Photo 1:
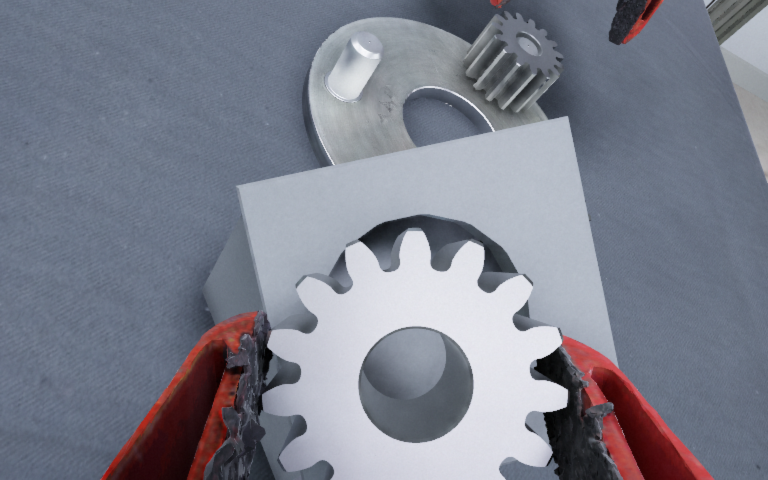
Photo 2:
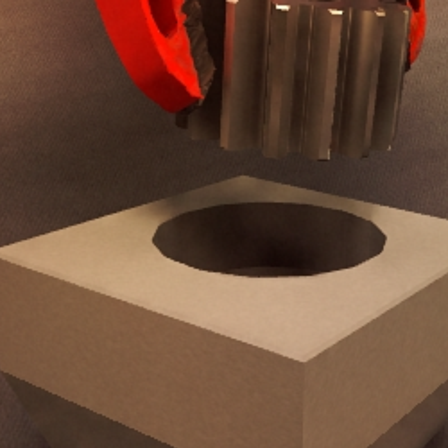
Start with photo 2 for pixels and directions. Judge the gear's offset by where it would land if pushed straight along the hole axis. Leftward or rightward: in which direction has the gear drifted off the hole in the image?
Rightward
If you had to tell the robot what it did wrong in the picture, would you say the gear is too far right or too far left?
I'd say it's too far right.
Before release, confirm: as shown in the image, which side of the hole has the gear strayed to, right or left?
Right
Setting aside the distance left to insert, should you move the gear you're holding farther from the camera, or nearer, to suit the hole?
Nearer
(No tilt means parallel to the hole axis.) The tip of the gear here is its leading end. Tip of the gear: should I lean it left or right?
Right.
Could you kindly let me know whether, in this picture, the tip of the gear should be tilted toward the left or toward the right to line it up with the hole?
The tip should be tilted toward the right.
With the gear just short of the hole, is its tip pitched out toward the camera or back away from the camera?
Back away from the camera
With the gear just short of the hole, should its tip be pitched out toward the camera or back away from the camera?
Out toward the camera
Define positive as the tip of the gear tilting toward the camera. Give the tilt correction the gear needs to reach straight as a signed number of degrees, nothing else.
2.2
